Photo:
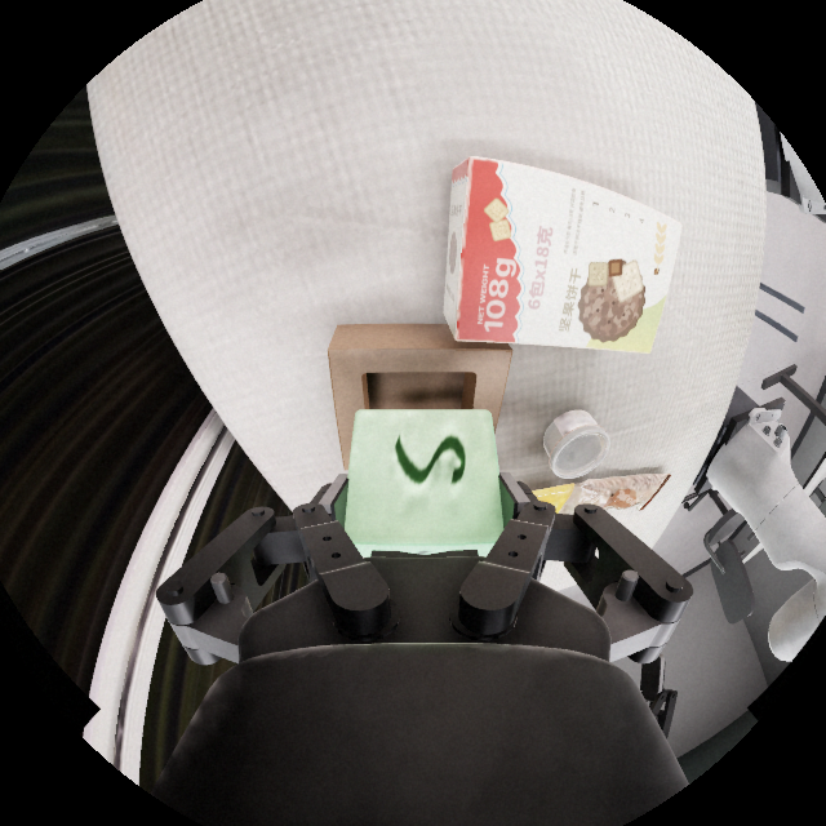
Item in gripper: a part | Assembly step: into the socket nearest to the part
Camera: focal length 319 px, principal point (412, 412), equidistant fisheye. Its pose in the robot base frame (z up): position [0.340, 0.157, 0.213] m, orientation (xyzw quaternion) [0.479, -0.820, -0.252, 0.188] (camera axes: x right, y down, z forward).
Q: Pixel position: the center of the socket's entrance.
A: (419, 417)
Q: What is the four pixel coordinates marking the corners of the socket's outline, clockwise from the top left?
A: (361, 372), (479, 372), (465, 453), (368, 456)
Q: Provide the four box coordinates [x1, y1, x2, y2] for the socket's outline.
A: [361, 372, 479, 456]
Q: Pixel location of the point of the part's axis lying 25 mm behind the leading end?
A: (424, 479)
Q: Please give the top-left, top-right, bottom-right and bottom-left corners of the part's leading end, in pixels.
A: (355, 407), (494, 408), (474, 463), (371, 463)
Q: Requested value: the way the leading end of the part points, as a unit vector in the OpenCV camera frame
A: [0.01, -0.83, 0.56]
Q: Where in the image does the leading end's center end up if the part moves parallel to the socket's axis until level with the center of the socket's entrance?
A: (420, 414)
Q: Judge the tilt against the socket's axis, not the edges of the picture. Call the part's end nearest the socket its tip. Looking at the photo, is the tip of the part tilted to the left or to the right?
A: To the right.
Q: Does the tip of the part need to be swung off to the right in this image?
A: No.
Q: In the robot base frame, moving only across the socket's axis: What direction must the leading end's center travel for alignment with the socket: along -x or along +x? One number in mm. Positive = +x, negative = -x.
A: -2.5
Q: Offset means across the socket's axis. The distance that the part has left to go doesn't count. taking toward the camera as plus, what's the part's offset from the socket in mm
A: +3.1 mm
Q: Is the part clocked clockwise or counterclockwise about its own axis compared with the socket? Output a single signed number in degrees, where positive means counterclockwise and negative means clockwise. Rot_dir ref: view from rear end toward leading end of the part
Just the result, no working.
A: +3
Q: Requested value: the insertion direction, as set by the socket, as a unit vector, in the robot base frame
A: [0.00, 0.00, -1.00]
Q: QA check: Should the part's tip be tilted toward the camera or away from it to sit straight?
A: The tip should be tilted 19° away from the camera.
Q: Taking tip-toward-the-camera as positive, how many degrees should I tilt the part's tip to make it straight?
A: -19 degrees
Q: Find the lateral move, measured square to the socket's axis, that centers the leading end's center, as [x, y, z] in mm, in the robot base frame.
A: [-2.5, 1.9, 0.0]
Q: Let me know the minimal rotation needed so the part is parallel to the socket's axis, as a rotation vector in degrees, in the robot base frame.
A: [13, 15, 0]
